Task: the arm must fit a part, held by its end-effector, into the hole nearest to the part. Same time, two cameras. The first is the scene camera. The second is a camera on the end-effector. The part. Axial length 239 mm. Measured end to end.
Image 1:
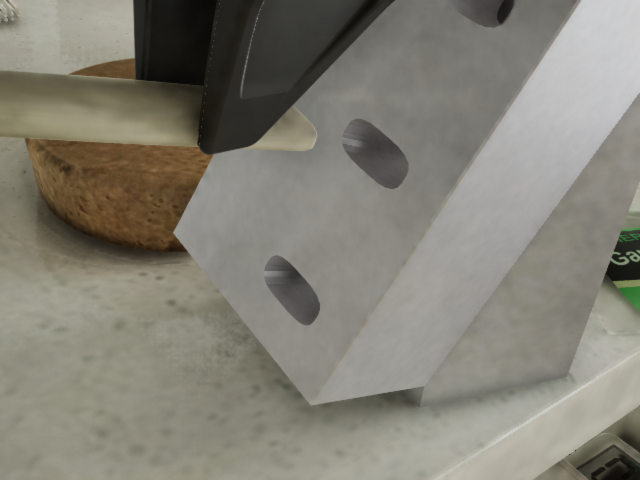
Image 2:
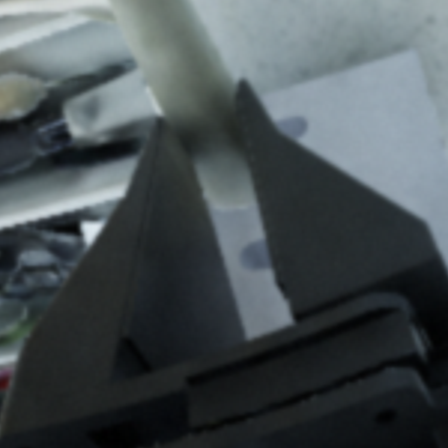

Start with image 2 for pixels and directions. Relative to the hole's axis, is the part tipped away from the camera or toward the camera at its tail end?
away
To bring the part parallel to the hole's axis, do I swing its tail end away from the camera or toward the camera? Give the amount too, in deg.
6° toward
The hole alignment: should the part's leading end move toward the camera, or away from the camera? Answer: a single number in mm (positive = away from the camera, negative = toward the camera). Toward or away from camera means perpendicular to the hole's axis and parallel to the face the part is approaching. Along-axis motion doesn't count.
3
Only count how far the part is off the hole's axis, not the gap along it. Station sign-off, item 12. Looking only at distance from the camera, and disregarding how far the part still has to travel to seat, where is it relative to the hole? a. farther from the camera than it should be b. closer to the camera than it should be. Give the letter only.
b
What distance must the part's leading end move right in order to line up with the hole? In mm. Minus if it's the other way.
0
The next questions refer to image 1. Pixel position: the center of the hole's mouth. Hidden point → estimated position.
[374, 153]
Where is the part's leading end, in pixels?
[297, 121]
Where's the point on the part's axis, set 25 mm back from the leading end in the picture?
[199, 115]
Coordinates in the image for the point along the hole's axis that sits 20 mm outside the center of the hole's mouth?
[317, 141]
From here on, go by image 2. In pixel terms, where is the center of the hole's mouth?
[279, 250]
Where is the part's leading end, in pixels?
[250, 199]
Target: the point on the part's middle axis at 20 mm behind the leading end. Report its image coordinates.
[220, 140]
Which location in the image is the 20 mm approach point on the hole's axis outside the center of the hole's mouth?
[254, 208]
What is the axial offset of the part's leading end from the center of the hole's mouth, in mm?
27
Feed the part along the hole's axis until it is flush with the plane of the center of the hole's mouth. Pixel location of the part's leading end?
[285, 257]
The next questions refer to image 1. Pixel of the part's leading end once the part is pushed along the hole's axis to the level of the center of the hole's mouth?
[376, 139]
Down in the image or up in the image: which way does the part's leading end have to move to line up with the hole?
down
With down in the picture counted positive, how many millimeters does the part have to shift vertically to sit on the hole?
3 mm
